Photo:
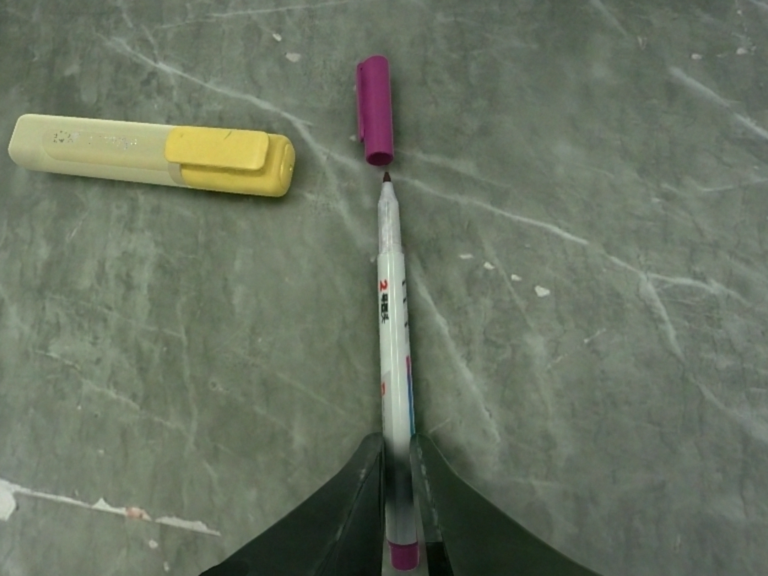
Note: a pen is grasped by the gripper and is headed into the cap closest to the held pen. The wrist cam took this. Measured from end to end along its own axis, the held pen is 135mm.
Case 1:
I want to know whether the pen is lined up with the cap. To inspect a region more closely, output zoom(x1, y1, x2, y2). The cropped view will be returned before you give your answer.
zoom(330, 120, 460, 250)
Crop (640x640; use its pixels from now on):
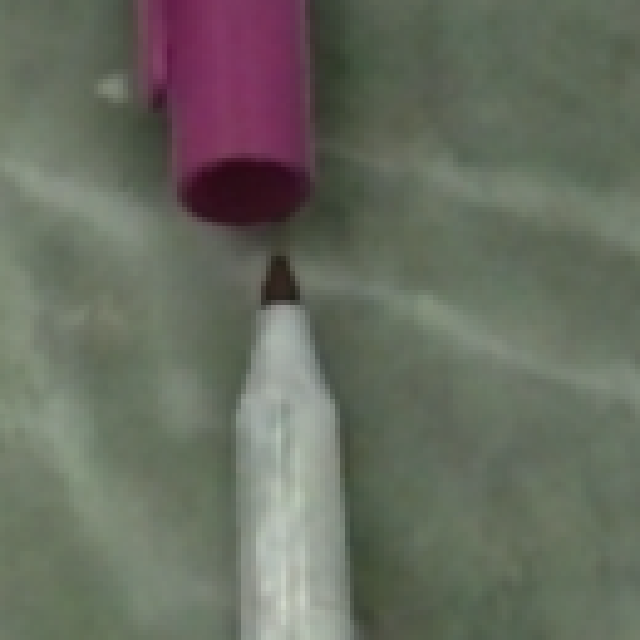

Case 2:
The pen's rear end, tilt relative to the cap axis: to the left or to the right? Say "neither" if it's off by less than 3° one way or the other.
neither

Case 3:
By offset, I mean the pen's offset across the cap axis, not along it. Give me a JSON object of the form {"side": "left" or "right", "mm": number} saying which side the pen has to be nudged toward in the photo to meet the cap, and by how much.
{"side": "left", "mm": 2.4}

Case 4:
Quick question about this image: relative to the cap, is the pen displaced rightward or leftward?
It's displaced rightward.

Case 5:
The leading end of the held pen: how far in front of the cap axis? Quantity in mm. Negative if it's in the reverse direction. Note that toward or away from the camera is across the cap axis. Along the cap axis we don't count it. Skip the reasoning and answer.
-4.5

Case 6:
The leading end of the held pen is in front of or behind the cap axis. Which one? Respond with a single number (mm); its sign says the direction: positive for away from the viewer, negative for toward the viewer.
4.5

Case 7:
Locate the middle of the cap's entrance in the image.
(245, 193)

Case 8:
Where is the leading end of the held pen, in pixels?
(278, 255)

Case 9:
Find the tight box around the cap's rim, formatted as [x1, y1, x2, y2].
[186, 160, 304, 224]

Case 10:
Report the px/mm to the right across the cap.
12.7

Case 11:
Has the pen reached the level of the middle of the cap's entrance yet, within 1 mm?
no

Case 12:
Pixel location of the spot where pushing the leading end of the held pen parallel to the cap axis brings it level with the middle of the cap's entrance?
(276, 221)

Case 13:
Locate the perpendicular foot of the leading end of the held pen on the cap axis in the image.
(247, 229)
